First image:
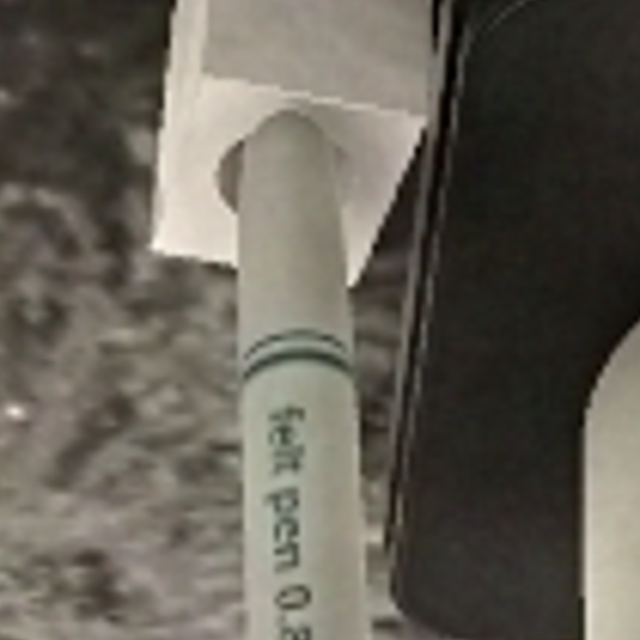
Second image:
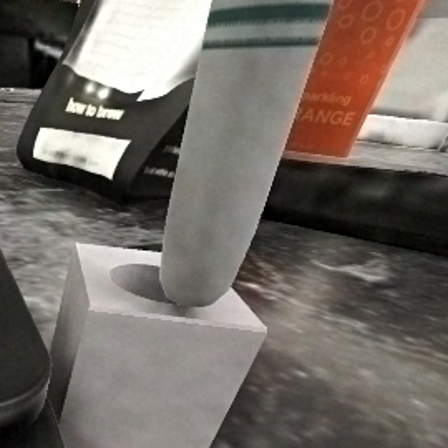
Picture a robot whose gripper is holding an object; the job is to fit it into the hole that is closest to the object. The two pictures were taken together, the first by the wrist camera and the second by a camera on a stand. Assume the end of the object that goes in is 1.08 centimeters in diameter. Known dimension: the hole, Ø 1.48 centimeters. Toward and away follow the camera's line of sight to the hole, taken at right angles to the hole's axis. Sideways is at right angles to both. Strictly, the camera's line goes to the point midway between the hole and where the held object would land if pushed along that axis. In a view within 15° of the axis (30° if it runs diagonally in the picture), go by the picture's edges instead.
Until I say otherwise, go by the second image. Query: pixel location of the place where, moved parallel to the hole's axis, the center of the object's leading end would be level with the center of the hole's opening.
(186, 307)
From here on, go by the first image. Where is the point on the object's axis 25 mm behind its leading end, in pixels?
(295, 325)
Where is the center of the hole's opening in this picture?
(285, 179)
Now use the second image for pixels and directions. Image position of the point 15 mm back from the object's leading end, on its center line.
(218, 190)
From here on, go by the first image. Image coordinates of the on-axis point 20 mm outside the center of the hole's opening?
(276, 328)
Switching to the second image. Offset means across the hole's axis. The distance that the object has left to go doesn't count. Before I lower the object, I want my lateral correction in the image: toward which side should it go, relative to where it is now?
The left.
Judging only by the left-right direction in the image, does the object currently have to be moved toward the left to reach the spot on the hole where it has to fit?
Yes
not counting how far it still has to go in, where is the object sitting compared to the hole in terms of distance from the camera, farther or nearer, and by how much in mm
nearer, 7 mm
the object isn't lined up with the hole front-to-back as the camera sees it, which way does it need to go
back, away from the camera
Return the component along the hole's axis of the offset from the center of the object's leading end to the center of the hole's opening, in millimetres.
1
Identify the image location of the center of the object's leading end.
(188, 301)
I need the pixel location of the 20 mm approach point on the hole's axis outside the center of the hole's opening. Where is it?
(204, 144)
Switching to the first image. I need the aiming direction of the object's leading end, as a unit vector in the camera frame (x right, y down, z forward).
[0.02, -0.90, 0.44]
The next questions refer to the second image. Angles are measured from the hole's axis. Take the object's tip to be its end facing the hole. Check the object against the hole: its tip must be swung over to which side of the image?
Left
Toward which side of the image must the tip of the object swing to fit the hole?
Left
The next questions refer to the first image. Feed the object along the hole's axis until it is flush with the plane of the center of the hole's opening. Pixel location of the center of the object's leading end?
(286, 120)
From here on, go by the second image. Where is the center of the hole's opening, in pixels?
(158, 282)
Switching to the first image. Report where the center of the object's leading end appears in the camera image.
(285, 128)
